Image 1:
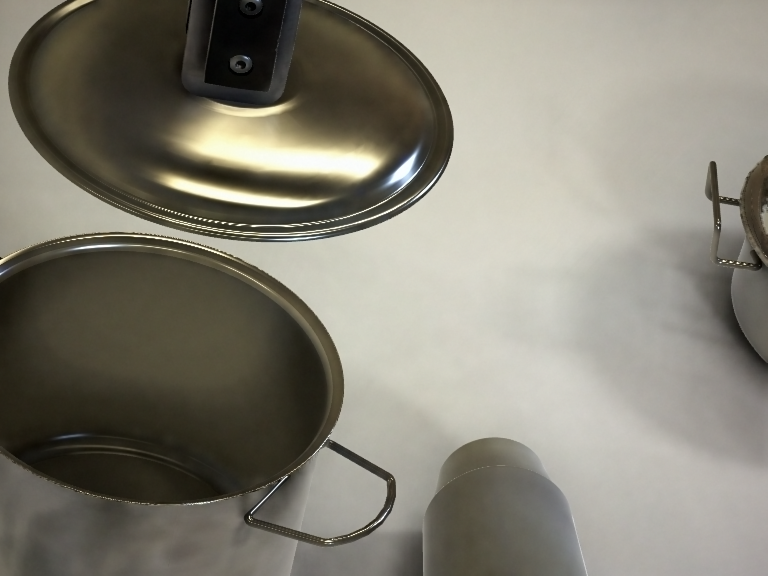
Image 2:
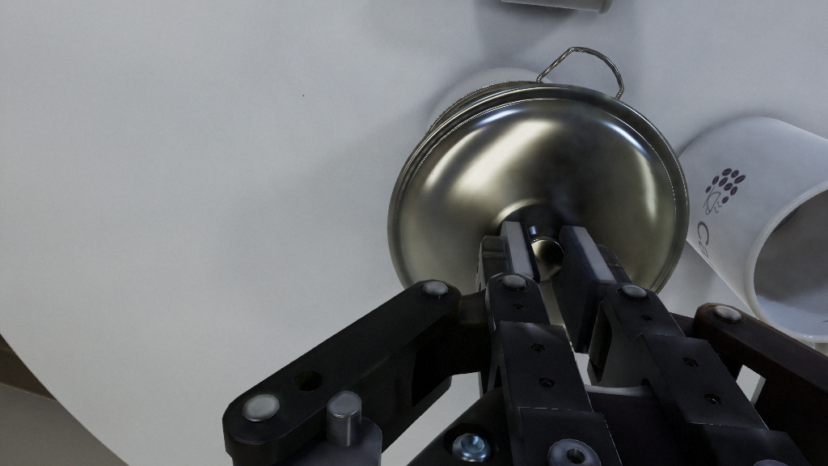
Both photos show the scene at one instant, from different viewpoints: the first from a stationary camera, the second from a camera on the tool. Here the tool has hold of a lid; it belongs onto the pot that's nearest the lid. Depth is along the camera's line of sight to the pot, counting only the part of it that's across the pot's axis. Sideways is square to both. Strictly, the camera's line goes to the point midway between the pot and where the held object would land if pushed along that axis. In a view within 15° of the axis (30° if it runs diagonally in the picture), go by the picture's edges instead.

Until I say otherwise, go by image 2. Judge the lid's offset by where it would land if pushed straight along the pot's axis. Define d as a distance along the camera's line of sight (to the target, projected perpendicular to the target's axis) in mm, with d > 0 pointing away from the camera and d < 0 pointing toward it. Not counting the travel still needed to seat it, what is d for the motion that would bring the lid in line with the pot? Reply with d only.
10
